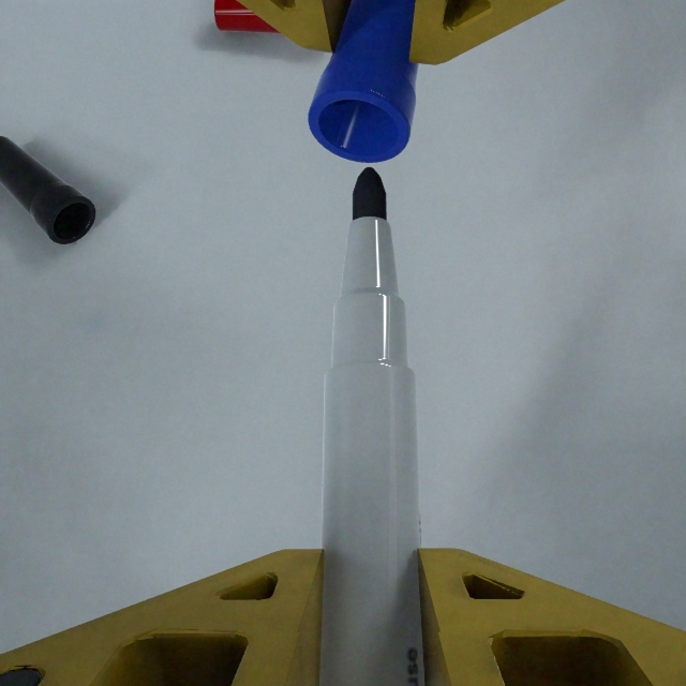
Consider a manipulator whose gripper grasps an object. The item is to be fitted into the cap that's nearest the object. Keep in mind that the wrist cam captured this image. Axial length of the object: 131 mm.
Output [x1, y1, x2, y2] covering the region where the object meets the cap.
[160, 60, 520, 420]
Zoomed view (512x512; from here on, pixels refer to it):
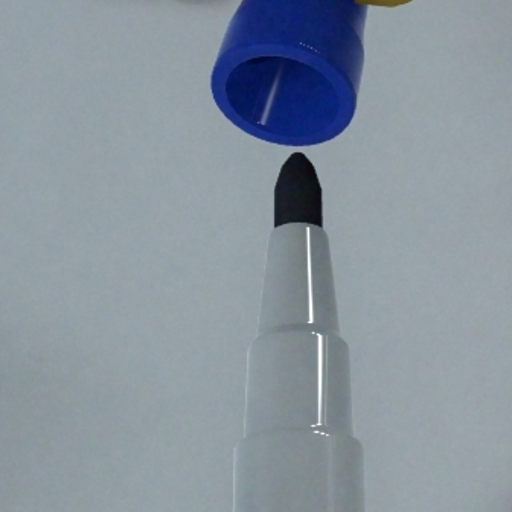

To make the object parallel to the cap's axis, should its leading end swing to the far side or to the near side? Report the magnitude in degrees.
far side, 6°

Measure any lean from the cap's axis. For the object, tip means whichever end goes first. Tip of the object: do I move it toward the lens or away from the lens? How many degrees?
Away from the lens, 6°

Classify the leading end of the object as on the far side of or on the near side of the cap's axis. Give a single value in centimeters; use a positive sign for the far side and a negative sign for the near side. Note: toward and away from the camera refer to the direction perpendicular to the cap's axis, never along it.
0.39

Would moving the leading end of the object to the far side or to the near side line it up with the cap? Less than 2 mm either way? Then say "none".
near side

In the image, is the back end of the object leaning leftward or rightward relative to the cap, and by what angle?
Rightward, 12°

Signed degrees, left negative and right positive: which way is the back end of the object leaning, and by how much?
+12°

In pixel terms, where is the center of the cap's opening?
(281, 99)

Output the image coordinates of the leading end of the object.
(297, 154)

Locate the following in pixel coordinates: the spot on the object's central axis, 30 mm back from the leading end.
(299, 457)

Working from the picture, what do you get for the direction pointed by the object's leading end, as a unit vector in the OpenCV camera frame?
[0.01, -0.95, 0.32]

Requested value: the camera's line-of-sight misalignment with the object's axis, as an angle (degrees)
59°

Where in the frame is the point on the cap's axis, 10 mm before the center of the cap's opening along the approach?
(259, 184)

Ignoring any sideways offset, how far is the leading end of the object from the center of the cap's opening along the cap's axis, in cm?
0.27 cm

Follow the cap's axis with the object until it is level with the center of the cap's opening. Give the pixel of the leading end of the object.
(303, 132)

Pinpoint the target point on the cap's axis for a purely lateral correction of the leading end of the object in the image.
(276, 121)

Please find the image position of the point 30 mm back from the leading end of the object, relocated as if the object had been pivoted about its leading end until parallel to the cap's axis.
(229, 434)

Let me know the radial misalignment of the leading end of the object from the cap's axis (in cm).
0.48 cm
